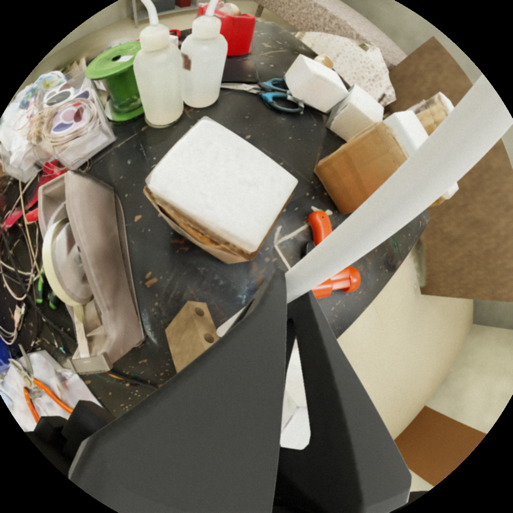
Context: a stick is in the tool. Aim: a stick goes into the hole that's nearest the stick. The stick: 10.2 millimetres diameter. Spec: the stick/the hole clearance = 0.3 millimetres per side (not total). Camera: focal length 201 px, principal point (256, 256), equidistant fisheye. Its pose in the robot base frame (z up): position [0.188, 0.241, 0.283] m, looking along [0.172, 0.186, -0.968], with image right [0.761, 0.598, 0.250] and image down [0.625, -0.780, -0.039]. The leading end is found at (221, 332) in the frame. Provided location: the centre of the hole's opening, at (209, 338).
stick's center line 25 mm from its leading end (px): (228, 327)
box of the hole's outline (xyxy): [204, 333, 214, 343]
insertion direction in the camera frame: [-0.64, 0.69, 0.32]
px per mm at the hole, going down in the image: 1.1
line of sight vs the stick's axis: 15 deg
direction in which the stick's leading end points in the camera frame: [-0.37, 0.47, 0.80]
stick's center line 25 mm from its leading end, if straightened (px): (237, 317)
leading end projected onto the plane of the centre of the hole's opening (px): (215, 337)
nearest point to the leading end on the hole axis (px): (215, 332)

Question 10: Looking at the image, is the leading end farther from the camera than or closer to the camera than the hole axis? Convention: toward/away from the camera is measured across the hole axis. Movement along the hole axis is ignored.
farther

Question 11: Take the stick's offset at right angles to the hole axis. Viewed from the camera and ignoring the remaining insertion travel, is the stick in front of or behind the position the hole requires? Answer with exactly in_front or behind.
behind

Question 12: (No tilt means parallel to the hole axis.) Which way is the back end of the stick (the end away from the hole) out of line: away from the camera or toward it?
Toward it

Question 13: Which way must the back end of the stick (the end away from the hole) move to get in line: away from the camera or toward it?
Away from the camera

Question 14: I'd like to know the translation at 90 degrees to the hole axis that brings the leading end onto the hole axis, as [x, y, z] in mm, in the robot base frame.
[-6.0, -2.9, 5.1]

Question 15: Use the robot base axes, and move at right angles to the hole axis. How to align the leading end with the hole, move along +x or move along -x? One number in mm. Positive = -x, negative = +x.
6.0

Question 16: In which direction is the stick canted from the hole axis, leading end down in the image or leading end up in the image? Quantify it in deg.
2 deg up

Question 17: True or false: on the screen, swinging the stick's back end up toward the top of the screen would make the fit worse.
False

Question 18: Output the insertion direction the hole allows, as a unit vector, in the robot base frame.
[0.00, -0.87, -0.50]
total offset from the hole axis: 8.4 mm
